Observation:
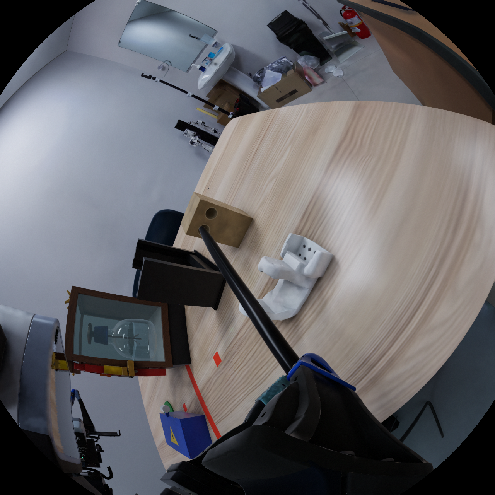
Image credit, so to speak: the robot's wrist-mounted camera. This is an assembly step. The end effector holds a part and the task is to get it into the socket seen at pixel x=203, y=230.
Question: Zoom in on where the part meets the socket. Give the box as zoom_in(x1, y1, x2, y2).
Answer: zoom_in(160, 170, 260, 270)
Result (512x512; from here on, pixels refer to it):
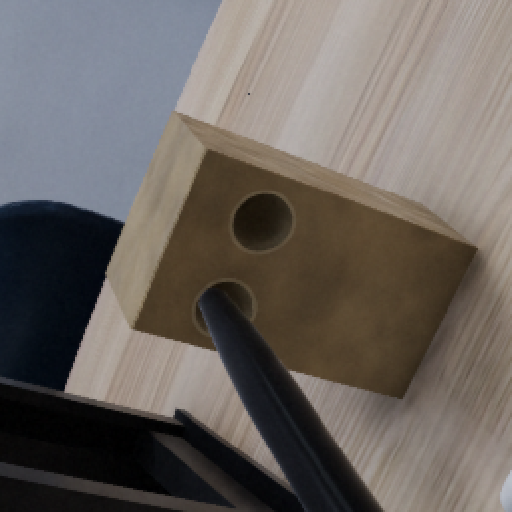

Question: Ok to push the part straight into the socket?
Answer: No. Shift the part 6 mm right and 12 mm toward the bottom of the picture. Then push it straight in.

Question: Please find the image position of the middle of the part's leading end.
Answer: (212, 298)

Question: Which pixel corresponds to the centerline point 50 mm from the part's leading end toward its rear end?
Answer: (273, 397)

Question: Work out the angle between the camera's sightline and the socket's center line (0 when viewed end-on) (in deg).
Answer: 30 deg

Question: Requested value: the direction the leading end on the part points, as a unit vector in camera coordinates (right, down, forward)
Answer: [-0.43, -0.48, 0.76]

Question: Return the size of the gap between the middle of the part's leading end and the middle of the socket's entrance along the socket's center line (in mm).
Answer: 16 mm

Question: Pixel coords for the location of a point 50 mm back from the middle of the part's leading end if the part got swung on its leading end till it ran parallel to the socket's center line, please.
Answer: (277, 398)

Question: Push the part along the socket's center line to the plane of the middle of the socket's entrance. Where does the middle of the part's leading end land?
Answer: (196, 273)
